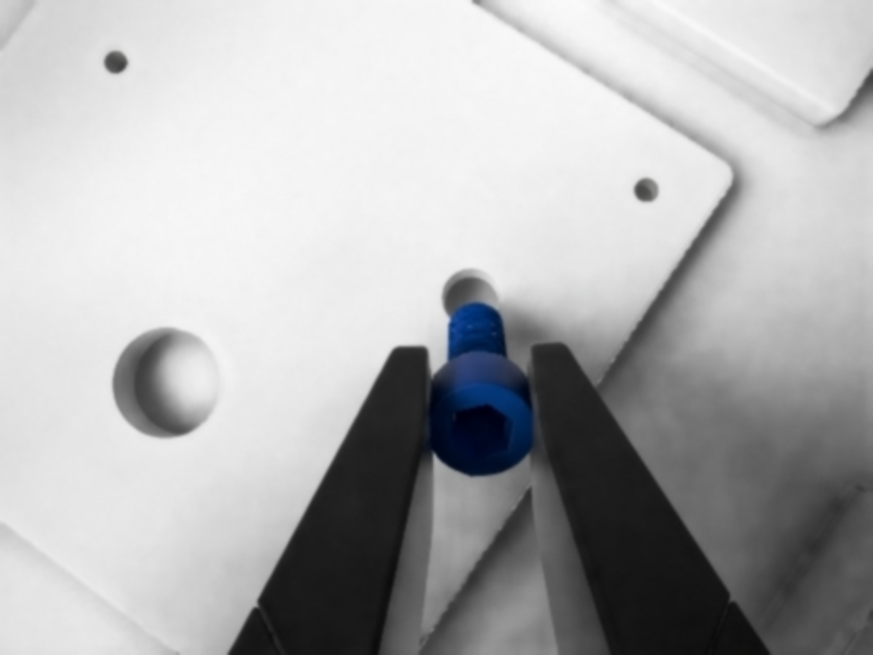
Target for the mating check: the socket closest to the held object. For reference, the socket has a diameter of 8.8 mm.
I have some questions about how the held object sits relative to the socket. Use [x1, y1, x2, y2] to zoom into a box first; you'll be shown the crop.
[290, 190, 610, 510]
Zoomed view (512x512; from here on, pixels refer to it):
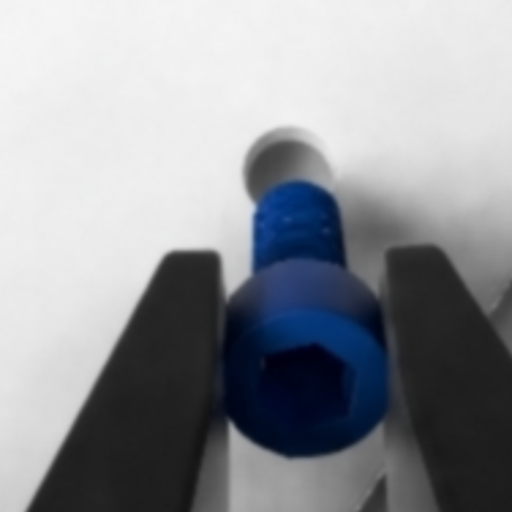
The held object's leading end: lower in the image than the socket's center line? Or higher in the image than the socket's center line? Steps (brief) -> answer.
Bottom at (296, 218), socket at (290, 172)
Gap along the axis ≈ 5.4 mm
Pushed straight in, it lands at (296, 222)
Its miss has a component of 50.3 px down in the image
Scale that way ≈ 10.28 px/mm
Offset = 50.3 / 10.28 = 4.9 mm
Answer: lower
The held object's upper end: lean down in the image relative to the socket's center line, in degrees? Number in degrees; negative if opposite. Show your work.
Bottom at (296, 218)
20 mm back along its center line: (302, 329)
If it were straight, that would be at (297, 198)
The difference has a component of 129.4 px down in the image
At about 13.17 px/mm, that's 129.4 / 13.17 = 9.8 mm
Its upper end leans asin(9.8 / 20) = 29° that way, so its bottom points up in the image
Answer: 29
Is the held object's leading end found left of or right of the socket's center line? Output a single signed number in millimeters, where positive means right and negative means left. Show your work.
Bottom at (296, 218), socket at (290, 172)
Gap along the axis ≈ 5.4 mm
Pushed straight in, it lands at (296, 222)
Its miss has a component of 6.1 px right
Scale that way ≈ 10.33 px/mm
Offset = 6.1 / 10.33 = 0.6 mm
Answer: 0.6
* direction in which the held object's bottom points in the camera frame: [0.03, -0.43, 0.90]
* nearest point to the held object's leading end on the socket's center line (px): (290, 165)
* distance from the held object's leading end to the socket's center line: 4.9 mm
